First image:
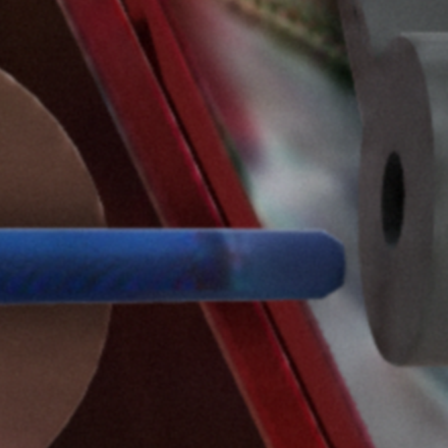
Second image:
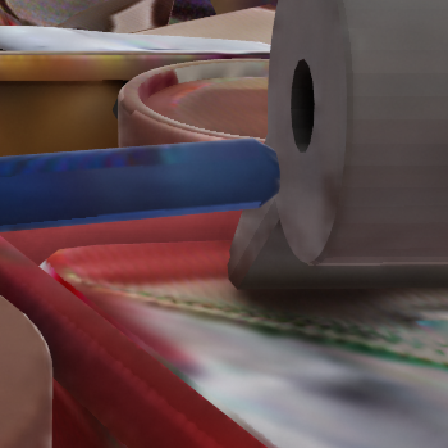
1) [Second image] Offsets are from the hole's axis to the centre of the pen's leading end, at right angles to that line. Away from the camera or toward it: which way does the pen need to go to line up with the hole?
away

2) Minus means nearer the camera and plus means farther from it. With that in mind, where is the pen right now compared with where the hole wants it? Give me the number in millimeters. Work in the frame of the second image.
-5.0 mm

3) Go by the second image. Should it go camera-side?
No.

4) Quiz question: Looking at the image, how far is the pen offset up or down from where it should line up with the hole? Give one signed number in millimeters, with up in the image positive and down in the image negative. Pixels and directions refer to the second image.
-7.4 mm

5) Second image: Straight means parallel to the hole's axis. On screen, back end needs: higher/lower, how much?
Higher, 5°
